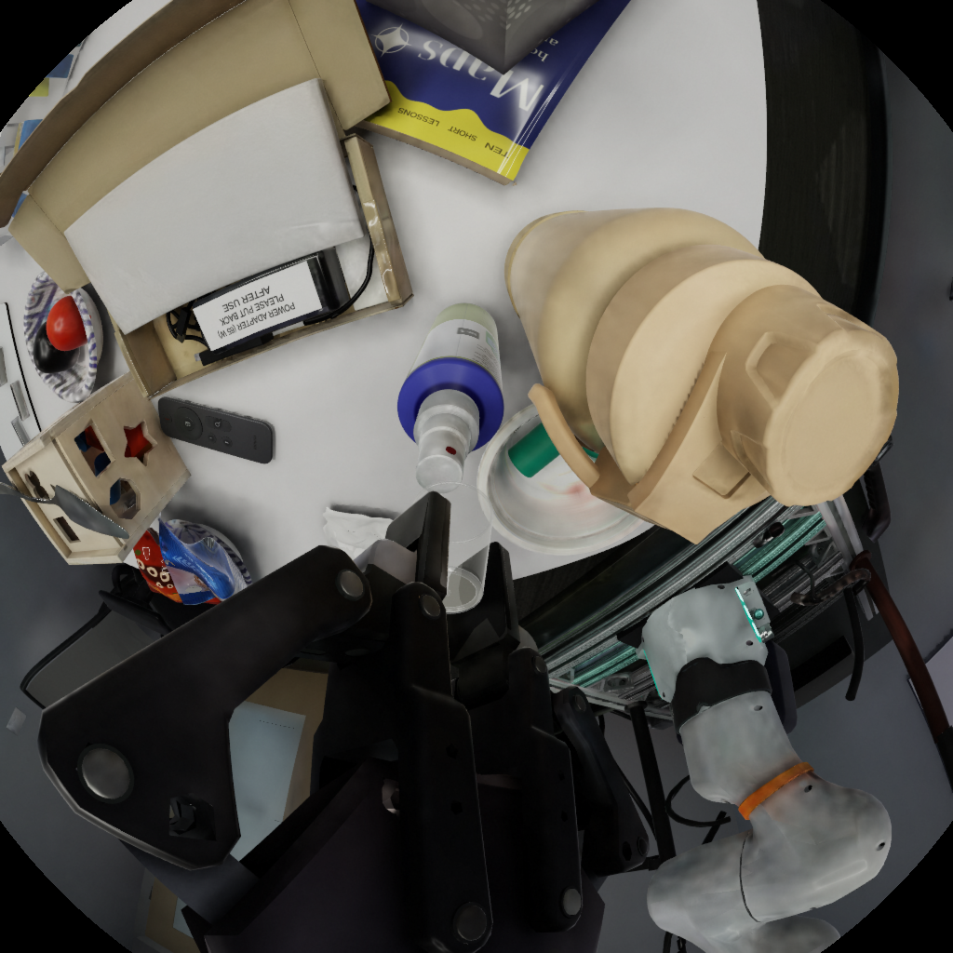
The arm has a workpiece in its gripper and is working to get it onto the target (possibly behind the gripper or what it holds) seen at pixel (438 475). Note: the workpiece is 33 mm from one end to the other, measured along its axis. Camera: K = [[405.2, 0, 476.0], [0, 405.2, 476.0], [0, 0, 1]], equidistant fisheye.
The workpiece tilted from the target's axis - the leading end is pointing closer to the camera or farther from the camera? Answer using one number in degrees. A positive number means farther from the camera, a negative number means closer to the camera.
-1.1

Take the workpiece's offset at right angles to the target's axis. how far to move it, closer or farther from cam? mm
closer, 2.0 mm

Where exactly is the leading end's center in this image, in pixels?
[452, 513]

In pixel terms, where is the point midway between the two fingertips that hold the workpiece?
[448, 539]

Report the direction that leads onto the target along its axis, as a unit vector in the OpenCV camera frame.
[0.02, -0.58, 0.82]

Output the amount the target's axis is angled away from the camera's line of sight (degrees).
35.8 degrees

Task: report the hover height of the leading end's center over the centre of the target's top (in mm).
17.5 mm

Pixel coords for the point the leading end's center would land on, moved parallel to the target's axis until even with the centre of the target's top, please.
[455, 482]

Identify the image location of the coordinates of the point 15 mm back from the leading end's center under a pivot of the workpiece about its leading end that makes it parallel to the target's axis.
[449, 545]
